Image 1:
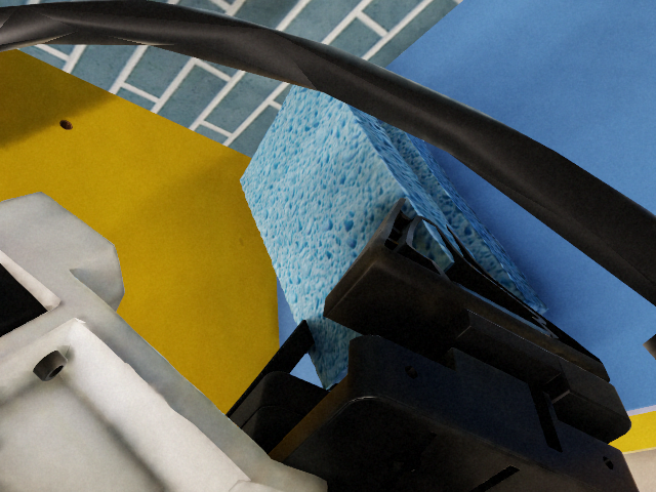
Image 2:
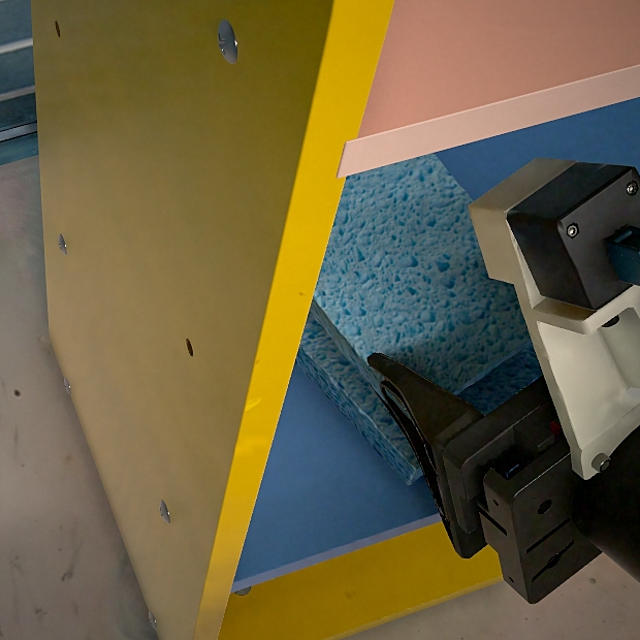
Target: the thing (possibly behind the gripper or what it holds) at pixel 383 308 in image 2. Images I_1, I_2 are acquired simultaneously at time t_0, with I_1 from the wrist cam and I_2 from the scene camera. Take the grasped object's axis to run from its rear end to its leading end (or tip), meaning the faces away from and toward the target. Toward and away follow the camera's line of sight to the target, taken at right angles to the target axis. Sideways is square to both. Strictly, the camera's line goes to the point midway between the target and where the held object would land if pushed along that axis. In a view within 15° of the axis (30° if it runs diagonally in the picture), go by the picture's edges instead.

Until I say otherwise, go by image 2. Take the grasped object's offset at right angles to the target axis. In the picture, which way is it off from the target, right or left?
left
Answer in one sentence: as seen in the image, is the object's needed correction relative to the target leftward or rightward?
Its needed correction is rightward.
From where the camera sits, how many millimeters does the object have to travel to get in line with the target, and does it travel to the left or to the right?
6.1 mm, to the right
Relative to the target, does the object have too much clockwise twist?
Yes.
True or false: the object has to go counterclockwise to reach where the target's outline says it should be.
True.
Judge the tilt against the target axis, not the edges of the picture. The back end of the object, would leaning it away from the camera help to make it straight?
Yes
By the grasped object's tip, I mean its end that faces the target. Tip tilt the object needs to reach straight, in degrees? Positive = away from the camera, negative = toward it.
-11°
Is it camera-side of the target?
No.
